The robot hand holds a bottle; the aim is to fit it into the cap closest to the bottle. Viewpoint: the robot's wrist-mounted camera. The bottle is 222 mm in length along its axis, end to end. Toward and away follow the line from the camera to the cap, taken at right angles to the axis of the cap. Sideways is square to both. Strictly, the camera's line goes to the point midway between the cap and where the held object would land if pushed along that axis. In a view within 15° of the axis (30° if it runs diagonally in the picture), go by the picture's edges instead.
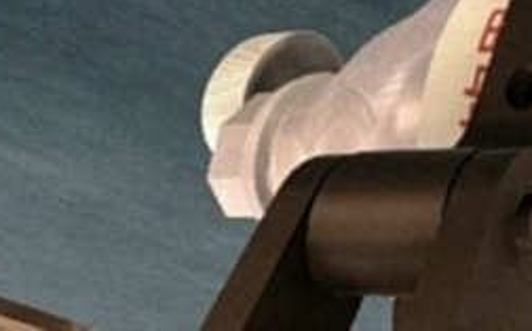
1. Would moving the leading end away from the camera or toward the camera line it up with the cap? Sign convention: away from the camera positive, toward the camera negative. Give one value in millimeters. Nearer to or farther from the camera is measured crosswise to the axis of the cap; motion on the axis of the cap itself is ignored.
10

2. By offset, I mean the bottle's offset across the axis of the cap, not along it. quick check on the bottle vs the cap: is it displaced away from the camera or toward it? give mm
toward the camera, 10 mm

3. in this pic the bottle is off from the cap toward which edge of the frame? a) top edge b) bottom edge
b

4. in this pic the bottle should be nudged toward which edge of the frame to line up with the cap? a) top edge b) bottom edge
a

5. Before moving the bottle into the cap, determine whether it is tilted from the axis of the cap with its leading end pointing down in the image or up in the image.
Down

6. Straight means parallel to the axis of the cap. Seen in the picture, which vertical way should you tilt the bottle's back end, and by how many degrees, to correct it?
Down, 2°

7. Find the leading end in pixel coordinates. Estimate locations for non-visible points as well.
x=261, y=154

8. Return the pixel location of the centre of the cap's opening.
x=298, y=98

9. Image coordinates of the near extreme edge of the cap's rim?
x=250, y=96

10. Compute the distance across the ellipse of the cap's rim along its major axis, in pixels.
124

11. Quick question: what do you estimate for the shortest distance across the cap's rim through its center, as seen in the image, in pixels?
87

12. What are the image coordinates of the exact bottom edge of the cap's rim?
x=288, y=160

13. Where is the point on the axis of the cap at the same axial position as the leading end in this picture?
x=305, y=97

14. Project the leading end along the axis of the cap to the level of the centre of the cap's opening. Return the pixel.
x=253, y=154
